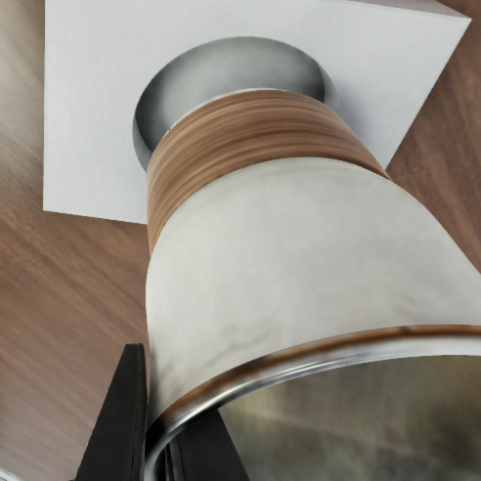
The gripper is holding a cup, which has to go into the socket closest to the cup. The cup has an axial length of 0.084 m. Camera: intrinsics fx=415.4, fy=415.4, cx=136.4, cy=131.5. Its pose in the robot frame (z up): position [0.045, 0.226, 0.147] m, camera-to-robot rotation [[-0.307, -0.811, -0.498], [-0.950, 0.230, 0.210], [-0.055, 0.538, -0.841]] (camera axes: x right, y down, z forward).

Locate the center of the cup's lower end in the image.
(244, 169)
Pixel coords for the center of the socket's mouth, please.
(233, 134)
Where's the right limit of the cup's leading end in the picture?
(339, 142)
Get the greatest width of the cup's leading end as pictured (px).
192 px
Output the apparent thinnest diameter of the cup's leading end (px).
142 px
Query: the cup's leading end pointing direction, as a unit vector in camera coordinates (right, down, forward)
[-0.03, -0.55, 0.83]
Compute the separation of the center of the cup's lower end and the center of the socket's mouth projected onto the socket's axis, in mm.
9 mm
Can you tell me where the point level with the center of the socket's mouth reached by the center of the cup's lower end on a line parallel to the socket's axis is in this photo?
(240, 154)
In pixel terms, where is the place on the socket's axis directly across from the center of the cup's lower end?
(237, 149)
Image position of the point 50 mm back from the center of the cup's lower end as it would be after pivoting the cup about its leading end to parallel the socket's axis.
(277, 294)
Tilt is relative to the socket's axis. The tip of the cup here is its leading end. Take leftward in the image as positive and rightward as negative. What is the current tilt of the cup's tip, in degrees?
4.1°
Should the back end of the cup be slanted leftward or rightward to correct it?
It should be slanted leftward.
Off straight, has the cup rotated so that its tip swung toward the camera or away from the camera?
Toward the camera
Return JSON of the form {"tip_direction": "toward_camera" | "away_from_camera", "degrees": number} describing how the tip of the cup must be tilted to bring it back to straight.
{"tip_direction": "away_from_camera", "degrees": 2.6}
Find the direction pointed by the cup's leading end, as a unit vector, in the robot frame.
[0.04, 0.07, -1.00]
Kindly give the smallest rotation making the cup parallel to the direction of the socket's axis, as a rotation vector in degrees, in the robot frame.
[-4, 3, 0]
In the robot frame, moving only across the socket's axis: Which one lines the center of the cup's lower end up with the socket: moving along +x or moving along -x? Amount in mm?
+x, 9 mm
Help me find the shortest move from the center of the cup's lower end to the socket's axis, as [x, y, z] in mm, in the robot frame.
[9.0, 0.6, 0.0]
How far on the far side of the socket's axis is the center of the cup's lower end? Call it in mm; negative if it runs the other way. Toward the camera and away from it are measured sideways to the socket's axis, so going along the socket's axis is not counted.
9
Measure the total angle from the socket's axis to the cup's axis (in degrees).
4.9°
